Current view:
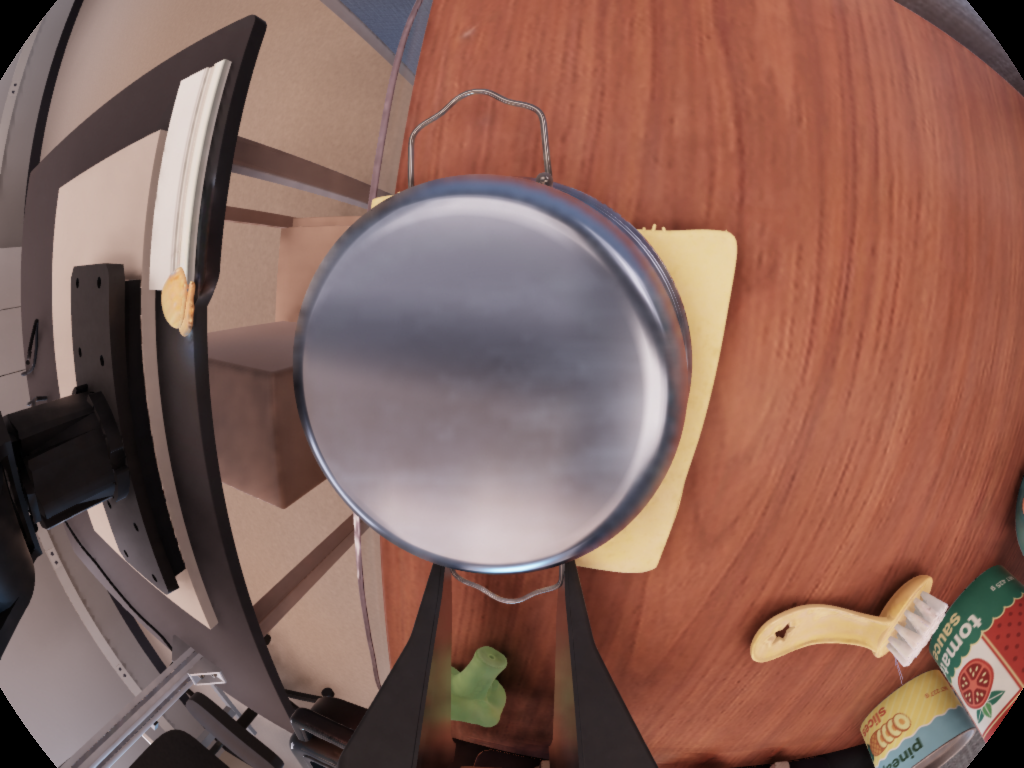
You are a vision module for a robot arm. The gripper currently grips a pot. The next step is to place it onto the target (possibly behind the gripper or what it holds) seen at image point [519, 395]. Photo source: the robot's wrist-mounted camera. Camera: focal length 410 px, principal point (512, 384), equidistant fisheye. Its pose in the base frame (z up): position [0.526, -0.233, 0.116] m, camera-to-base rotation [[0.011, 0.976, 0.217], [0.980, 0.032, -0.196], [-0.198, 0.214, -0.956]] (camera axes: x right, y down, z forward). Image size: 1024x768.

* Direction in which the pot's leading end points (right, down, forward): [0.21, -0.23, 0.95]
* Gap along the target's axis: 3.9 mm
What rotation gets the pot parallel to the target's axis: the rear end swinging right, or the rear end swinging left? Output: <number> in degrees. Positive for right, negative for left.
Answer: 1
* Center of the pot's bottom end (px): (496, 369)
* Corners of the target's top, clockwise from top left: (370, 196), (739, 238), (655, 576), (355, 509)
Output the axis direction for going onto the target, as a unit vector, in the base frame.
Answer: [0.00, 0.00, -1.00]
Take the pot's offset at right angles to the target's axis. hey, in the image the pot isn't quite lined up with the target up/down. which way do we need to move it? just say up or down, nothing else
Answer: down
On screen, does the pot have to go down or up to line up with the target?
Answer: Down
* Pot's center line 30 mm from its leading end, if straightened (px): (460, 397)
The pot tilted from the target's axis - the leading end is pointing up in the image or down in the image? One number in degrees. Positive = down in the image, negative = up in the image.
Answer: -1
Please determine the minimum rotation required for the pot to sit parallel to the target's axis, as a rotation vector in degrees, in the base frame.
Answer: [-1, -1, 0]
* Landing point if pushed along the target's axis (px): (500, 366)
